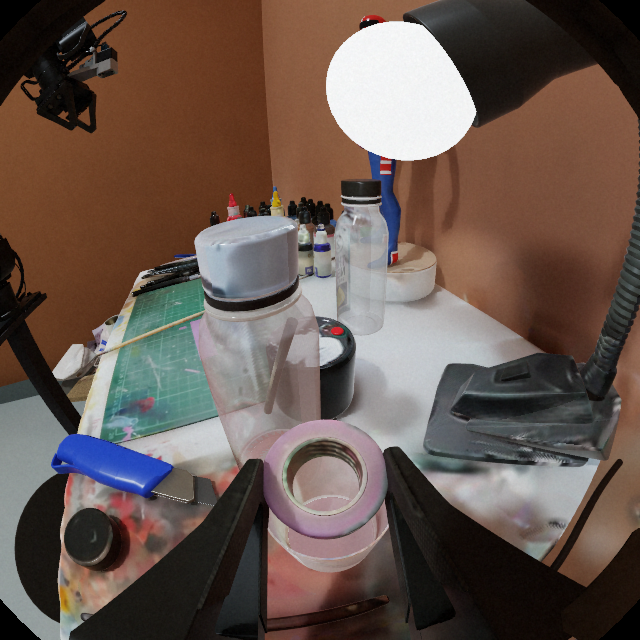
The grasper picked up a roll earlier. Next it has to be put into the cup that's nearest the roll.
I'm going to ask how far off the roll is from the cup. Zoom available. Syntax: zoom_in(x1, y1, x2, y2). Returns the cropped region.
zoom_in(180, 390, 430, 640)
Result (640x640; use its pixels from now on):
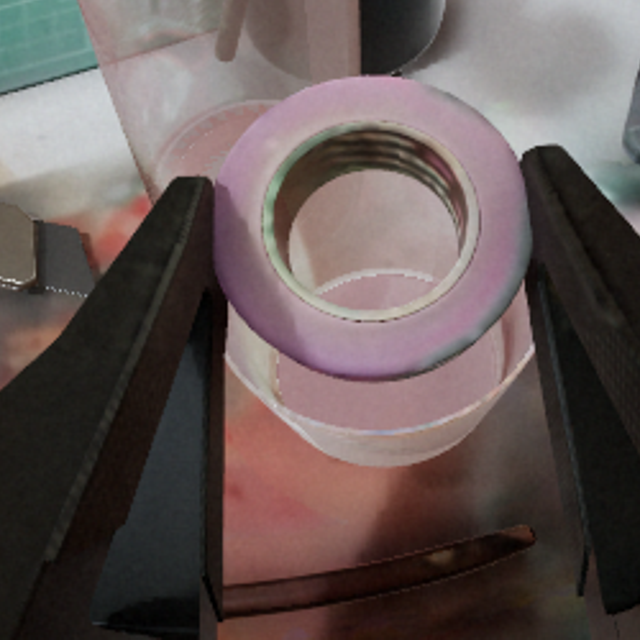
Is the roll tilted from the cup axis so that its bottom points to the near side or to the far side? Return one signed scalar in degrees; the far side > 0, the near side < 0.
13
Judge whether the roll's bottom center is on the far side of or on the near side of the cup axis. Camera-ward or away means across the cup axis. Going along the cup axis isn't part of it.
far side
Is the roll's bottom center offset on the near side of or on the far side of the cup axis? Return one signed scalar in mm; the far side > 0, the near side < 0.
1
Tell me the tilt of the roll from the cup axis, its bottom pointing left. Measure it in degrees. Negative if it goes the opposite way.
0
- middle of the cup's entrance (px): [377, 270]
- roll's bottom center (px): [373, 246]
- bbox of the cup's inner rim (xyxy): [208, 136, 548, 427]
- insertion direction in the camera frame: [0.05, 0.85, 0.52]
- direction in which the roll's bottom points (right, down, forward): [0.04, 0.71, 0.70]
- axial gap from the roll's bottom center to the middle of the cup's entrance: 7 mm
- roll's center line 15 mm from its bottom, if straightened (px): [369, 198]
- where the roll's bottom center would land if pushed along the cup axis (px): [374, 264]
